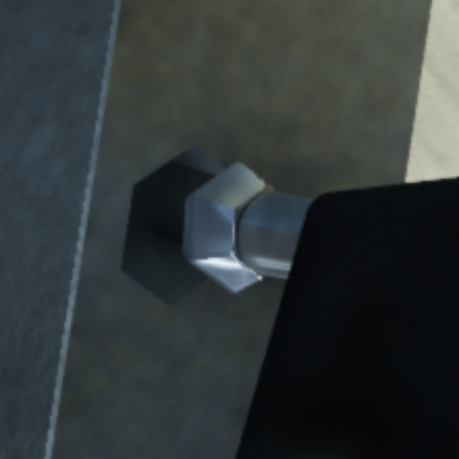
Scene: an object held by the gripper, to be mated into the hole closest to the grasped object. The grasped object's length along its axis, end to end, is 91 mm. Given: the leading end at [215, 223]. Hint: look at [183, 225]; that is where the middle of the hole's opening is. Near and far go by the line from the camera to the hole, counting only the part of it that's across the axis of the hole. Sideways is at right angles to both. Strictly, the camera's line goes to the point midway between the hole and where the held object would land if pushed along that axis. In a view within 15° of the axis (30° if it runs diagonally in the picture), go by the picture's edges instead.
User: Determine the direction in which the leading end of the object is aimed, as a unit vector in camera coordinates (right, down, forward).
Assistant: [-0.62, 0.06, 0.78]

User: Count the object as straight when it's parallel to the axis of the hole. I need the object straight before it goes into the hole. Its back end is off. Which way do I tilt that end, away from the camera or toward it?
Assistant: Away from the camera.

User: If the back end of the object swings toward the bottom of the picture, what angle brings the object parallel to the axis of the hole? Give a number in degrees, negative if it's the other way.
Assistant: 5.9

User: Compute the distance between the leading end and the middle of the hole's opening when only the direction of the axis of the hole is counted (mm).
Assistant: 6.7 mm

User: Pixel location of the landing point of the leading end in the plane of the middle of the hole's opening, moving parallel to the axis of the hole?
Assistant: [170, 207]

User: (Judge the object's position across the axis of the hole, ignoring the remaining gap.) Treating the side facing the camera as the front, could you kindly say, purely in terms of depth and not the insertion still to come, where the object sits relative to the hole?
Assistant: In front of it

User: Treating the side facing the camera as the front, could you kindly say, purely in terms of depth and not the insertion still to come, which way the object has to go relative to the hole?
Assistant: Toward the back

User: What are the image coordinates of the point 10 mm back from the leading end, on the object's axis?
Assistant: [282, 235]

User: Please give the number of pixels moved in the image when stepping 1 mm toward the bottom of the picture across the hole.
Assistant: 10.1
